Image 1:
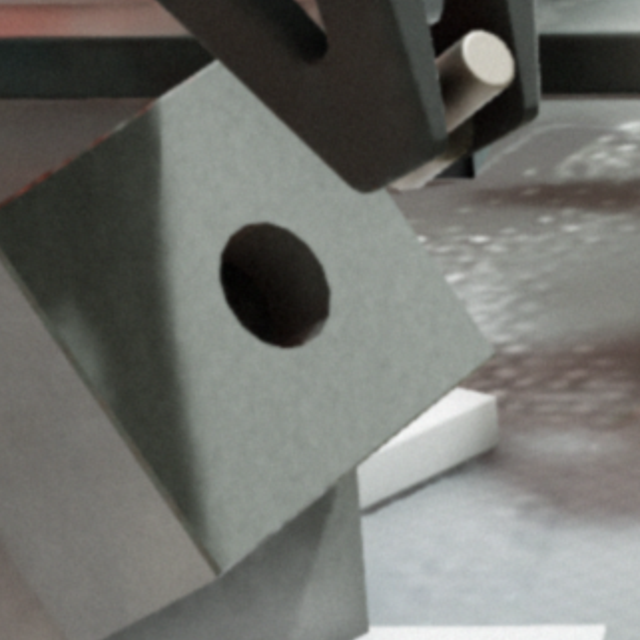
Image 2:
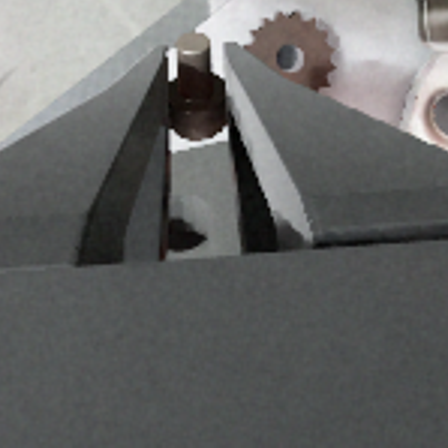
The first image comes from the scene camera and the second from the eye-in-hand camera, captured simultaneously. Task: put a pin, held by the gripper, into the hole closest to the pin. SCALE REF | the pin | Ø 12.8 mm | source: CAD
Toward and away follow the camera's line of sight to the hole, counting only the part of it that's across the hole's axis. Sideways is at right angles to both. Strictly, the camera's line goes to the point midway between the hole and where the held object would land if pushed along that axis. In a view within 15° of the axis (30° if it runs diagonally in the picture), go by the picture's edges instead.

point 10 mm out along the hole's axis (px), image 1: (324, 255)
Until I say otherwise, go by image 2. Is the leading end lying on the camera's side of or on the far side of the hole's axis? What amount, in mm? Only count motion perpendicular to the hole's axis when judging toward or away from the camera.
camera's side, 7 mm
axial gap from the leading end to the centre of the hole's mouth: 35 mm
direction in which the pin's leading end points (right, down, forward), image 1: [-0.59, 0.40, 0.70]
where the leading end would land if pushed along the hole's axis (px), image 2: (206, 244)
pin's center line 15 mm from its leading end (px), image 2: (194, 60)
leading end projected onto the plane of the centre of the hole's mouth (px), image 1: (215, 247)
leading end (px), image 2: (198, 118)
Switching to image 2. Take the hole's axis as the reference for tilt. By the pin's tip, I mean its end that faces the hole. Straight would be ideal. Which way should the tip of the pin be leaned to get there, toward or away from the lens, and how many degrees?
Toward the lens, 5°
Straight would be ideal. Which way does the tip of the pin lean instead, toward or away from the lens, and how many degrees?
Away from the lens, 5°
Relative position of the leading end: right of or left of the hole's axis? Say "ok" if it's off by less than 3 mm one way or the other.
right
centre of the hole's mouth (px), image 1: (275, 285)
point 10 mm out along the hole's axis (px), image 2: (178, 188)
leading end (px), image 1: (389, 138)
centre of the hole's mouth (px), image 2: (181, 221)
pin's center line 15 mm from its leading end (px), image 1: (464, 78)
